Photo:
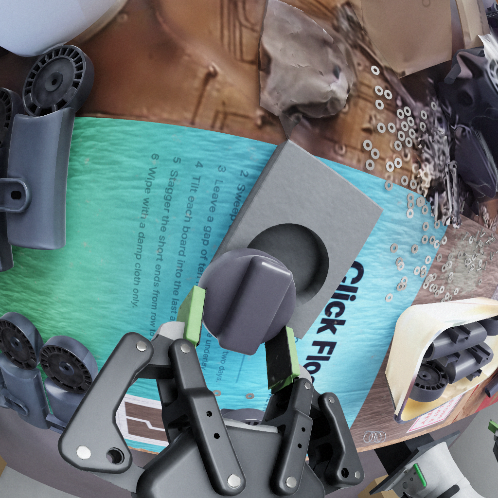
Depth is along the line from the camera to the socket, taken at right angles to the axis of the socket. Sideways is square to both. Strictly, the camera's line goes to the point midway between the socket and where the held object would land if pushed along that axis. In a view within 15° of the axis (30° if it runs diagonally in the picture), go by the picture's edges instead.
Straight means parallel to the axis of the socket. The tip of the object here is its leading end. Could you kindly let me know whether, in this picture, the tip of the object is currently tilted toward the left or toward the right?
The tip is tilted toward the left.
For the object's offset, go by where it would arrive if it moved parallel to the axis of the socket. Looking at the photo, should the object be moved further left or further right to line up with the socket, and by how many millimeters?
Further right, 32.9 mm
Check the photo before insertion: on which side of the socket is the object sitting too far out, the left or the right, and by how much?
The left, 32.9 mm
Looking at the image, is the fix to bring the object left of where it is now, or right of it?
The fix is to bring it right.
